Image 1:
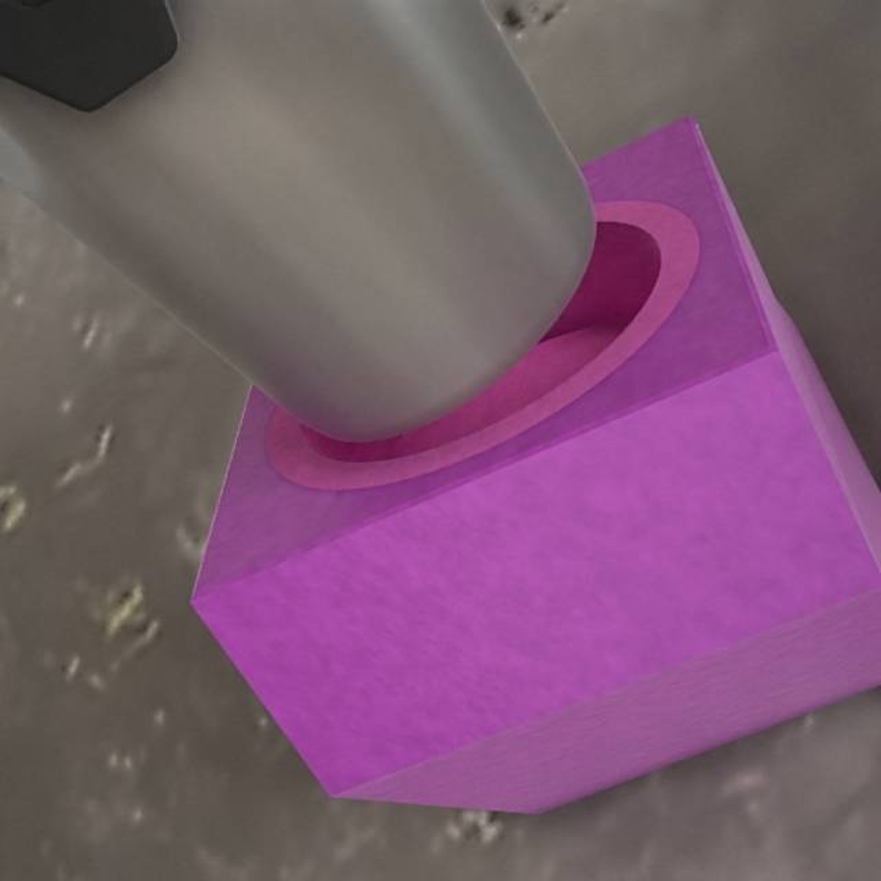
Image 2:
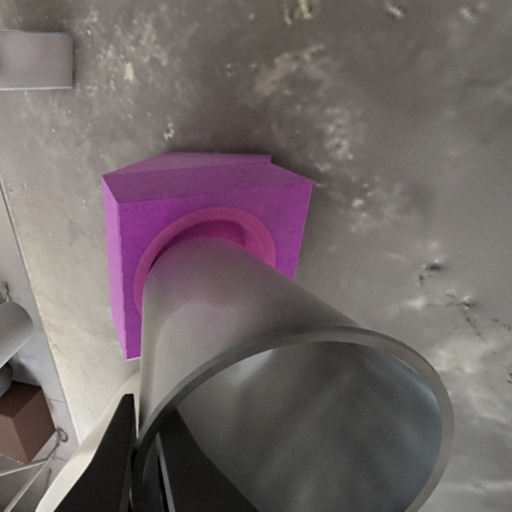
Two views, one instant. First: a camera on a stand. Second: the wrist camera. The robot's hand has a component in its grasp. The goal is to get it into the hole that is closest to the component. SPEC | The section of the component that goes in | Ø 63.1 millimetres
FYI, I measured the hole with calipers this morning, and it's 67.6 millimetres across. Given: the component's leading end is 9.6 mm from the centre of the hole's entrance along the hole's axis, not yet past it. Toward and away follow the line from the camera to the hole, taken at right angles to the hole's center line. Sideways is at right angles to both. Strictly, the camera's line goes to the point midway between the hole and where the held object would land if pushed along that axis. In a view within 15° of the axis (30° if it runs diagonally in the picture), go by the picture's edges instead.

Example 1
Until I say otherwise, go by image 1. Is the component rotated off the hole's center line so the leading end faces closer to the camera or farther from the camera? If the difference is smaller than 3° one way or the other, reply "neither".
Farther
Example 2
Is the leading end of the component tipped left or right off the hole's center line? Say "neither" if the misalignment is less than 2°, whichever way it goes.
Right
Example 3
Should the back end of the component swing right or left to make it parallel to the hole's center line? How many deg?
Right, 9.5°
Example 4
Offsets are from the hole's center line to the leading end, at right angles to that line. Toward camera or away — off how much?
7.3 mm toward the camera.
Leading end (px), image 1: (446, 307)
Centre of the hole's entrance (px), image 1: (475, 334)
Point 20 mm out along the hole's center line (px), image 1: (420, 235)
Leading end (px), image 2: (201, 290)
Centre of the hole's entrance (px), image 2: (207, 278)
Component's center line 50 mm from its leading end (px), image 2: (233, 352)
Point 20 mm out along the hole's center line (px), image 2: (224, 300)
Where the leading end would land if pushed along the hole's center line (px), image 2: (194, 280)
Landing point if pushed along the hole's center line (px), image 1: (473, 355)
